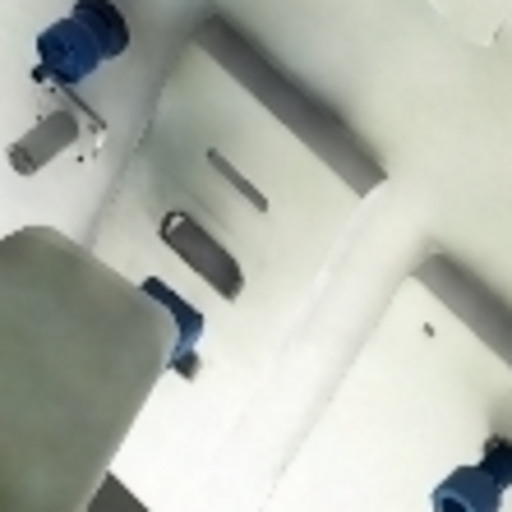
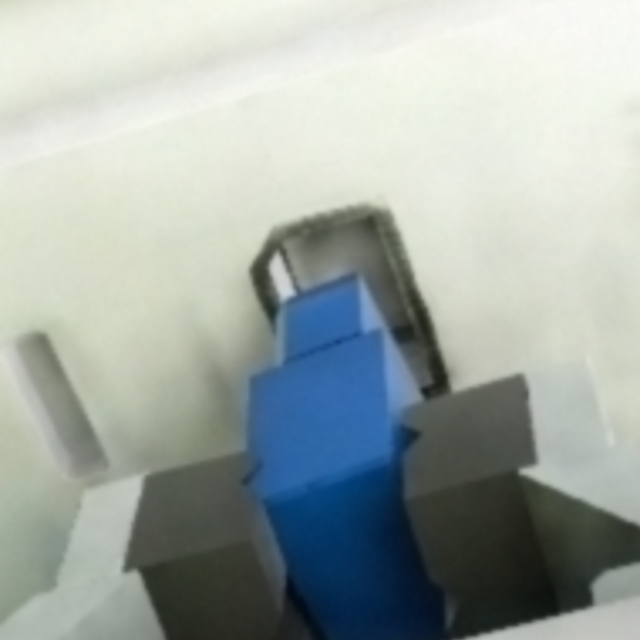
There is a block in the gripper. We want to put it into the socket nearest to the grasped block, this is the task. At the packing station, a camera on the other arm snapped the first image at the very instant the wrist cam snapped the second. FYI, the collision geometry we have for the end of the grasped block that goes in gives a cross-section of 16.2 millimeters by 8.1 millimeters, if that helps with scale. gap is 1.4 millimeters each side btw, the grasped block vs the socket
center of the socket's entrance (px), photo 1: (202, 254)
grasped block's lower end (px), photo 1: (175, 306)
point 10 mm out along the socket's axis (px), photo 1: (172, 279)
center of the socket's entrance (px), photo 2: (349, 319)
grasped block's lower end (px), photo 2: (352, 361)
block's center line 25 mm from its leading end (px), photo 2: (362, 554)
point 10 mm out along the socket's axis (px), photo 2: (353, 383)
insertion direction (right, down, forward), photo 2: [-0.06, -0.54, 0.84]
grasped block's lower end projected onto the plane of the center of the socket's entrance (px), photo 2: (346, 275)
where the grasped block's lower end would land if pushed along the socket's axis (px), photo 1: (216, 271)
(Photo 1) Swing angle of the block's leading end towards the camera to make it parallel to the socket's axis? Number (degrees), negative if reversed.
1
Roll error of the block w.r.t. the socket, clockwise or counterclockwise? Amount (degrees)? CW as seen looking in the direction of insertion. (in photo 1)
counterclockwise, 6 degrees
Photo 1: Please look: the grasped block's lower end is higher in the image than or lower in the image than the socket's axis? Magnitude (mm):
lower, 4.8 mm
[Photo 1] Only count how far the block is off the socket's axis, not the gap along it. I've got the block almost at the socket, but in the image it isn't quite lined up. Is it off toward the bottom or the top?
bottom
